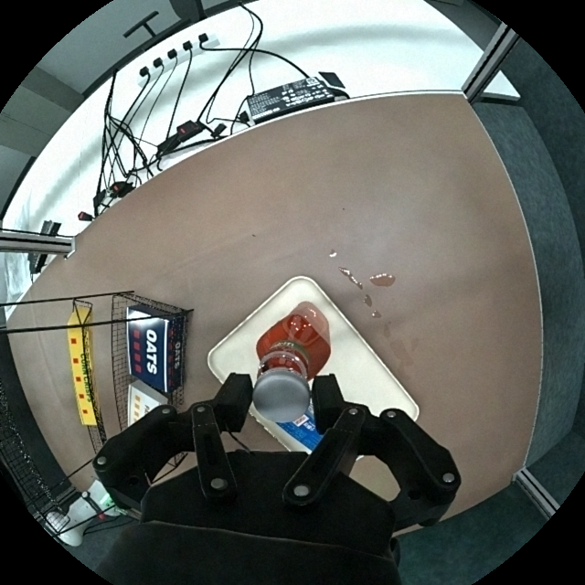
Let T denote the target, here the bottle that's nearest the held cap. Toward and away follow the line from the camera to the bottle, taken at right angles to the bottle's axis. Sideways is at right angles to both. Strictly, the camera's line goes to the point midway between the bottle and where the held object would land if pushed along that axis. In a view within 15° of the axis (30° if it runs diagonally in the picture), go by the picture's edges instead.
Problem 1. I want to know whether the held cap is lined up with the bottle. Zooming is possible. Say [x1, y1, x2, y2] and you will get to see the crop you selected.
[240, 340, 340, 440]
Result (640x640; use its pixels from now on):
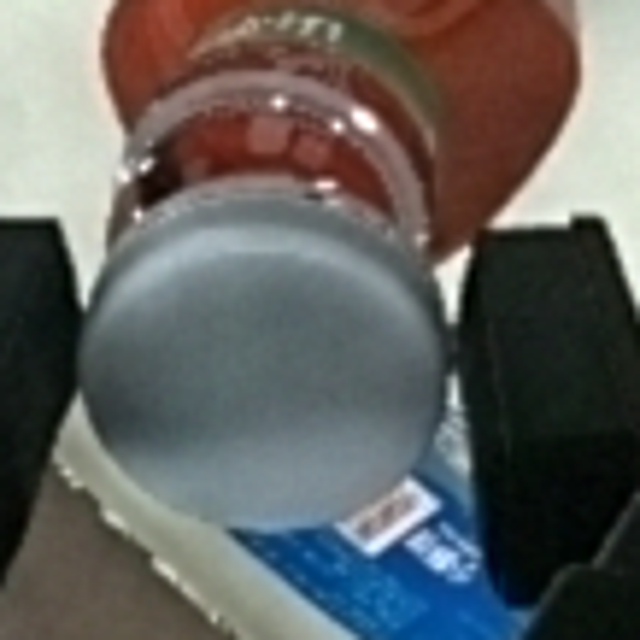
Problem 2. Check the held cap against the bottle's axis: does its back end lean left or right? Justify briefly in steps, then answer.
Leading end at (267, 338)
10 mm back along its center line: (261, 385)
If it were straight, that would be at (250, 381)
The difference has a component of 11.8 px right
At about 9.63 px/mm, that's 11.8 / 9.63 = 1.2 mm
Its back end leans asin(1.2 / 10) = 7° that way, so its leading end points left
Final answer: Right
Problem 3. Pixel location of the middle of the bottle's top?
(245, 263)
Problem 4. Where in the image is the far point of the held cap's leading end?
(207, 472)
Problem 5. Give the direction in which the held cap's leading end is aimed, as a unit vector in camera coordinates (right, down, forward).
[0.02, -0.10, 1.00]
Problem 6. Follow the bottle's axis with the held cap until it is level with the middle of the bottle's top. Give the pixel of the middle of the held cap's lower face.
(292, 276)
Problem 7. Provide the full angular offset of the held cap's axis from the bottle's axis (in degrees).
7
